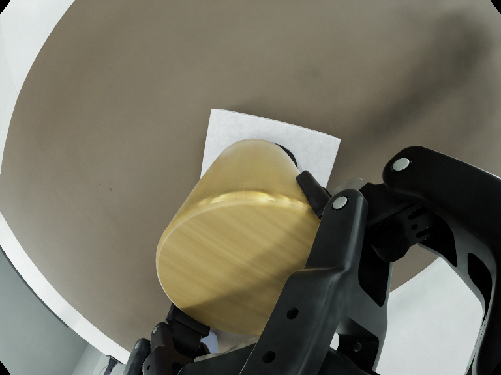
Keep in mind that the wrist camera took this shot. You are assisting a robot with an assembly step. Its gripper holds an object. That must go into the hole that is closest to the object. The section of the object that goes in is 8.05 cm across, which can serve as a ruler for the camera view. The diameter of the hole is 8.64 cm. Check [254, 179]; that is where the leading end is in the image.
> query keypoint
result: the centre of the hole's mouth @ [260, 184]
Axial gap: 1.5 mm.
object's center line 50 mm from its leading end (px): [253, 202]
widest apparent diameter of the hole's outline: 88 px
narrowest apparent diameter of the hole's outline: 82 px
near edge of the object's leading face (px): [254, 137]
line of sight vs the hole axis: 19.9°
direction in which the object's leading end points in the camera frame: [0.02, -0.36, 0.93]
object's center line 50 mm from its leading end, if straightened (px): [252, 201]
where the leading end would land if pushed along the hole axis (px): [254, 179]
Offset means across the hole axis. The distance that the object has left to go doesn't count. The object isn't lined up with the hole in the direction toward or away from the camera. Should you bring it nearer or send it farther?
Farther
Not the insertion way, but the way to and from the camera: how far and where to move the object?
5 mm farther from the camera
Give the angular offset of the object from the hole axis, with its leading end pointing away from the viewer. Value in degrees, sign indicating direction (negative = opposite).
-0.5
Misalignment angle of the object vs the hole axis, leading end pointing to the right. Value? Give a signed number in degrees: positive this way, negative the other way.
-0.7
